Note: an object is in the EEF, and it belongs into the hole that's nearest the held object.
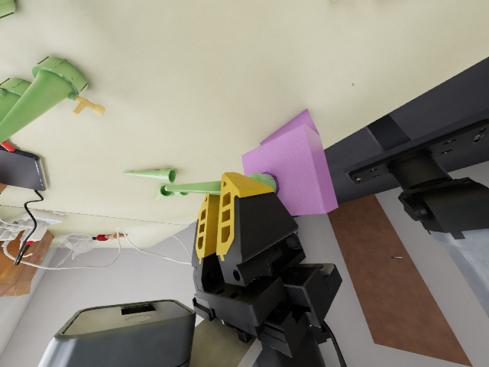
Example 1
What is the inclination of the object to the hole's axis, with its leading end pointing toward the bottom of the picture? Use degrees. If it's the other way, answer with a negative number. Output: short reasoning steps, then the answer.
Leading end at (265, 187)
50 mm back along its center line: (229, 187)
If it were straight, that would be at (233, 187)
The difference has a component of 0.1 px toward the top of the picture
At about 1.09 px/mm, that's 0.1 / 1.09 = 0.1 mm
Its back end leans asin(0.1 / 50) = 0° that way
=> 0
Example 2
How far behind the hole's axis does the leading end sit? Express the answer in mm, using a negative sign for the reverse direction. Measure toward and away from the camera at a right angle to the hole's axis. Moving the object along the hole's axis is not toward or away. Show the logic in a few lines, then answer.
Leading end at (265, 187), hole at (265, 186)
Gap along the axis ≈ 3.8 mm
Pushed straight in, it lands at (267, 187)
Its miss has a component of 2.0 px toward the viewer
Scale that way ≈ 0.7 px/mm
Offset = 2.0 / 0.7 = 2.9 mm
=> -2.9
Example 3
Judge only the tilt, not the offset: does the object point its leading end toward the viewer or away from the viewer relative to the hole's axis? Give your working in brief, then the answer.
Leading end at (265, 187)
50 mm back along its center line: (229, 187)
If it were straight, that would be at (233, 187)
The difference has a component of 3.7 px away from the viewer
At about 0.71 px/mm, that's 3.7 / 0.71 = 5.2 mm
Its back end leans asin(5.2 / 50) = 6° that way, so its leading end points toward the viewer
=> Toward
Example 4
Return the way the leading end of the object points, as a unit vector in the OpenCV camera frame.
[0.77, 0.01, 0.64]
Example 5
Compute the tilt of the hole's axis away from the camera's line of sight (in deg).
36
